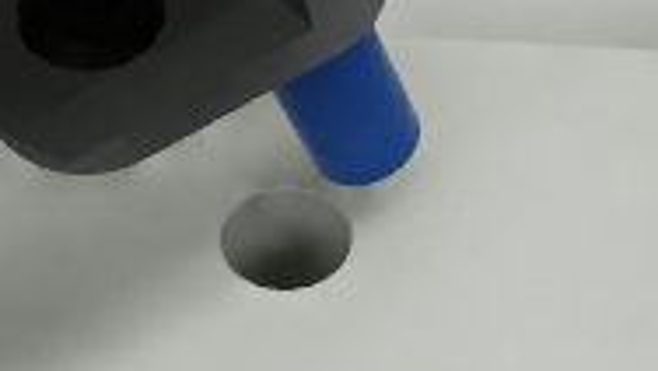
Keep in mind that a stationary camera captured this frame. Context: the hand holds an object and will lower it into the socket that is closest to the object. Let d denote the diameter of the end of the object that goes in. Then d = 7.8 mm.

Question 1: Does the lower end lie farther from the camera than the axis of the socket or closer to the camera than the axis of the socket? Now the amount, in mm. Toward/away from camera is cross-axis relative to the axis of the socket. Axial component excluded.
3.8 mm farther
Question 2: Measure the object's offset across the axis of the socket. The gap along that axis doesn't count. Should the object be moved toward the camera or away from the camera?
toward the camera
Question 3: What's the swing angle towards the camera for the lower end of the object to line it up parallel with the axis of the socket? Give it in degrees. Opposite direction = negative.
5
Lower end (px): [368, 142]
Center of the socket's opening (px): [286, 235]
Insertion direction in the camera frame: [-0.05, 0.69, 0.73]
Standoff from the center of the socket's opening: 5.3 mm
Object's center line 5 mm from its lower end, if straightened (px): [369, 92]
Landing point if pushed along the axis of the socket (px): [366, 192]
